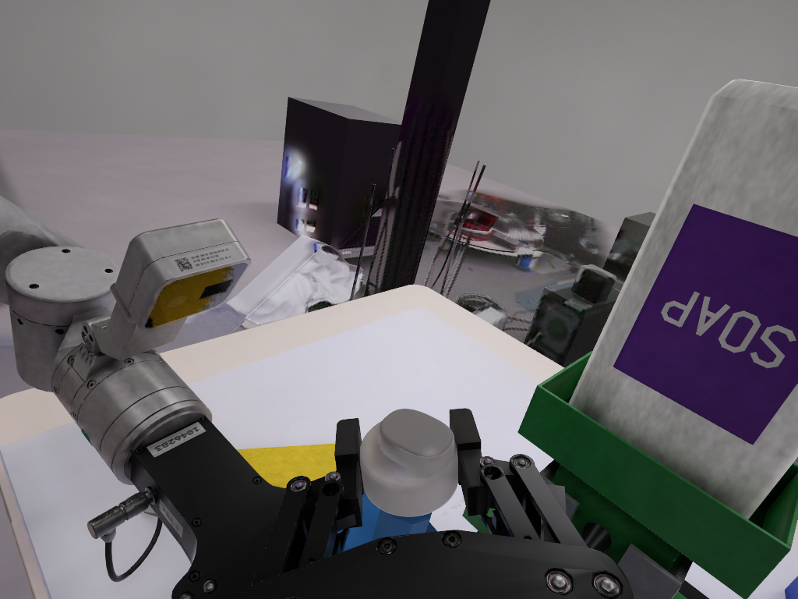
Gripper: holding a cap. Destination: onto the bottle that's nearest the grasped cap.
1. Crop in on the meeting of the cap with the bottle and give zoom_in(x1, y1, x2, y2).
zoom_in(360, 410, 520, 570)
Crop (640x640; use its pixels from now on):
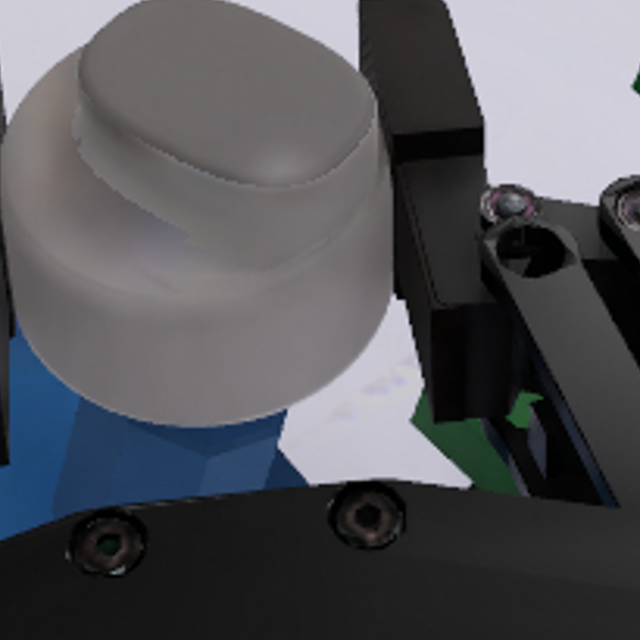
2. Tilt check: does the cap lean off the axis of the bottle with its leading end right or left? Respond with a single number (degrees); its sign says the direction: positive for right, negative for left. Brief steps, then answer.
Leading end at (202, 262)
20 mm back along its center line: (188, 91)
If it were straight, that would be at (252, 91)
The difference has a component of 61.3 px left
At about 12.17 px/mm, that's 61.3 / 12.17 = 5.0 mm
Its top leans asin(5.0 / 20) = 14° that way, so its leading end points right
So: 14
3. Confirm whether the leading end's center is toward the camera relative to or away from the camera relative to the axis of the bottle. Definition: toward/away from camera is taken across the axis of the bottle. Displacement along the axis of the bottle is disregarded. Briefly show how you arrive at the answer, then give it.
Leading end at (202, 262), bottle at (197, 362)
Gap along the axis ≈ 5.1 mm
Pushed straight on, it lands at (190, 302)
Its miss has a component of 53.7 px away from the camera
Scale that way ≈ 9.08 px/mm
Offset = 53.7 / 9.08 = 5.9 mm
So: away
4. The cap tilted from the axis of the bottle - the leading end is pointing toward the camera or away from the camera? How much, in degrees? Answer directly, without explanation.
5° away
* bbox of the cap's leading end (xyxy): [11, 121, 395, 430]
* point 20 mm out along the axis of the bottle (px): (248, 194)
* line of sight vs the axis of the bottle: 42°
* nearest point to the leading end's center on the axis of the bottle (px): (209, 321)
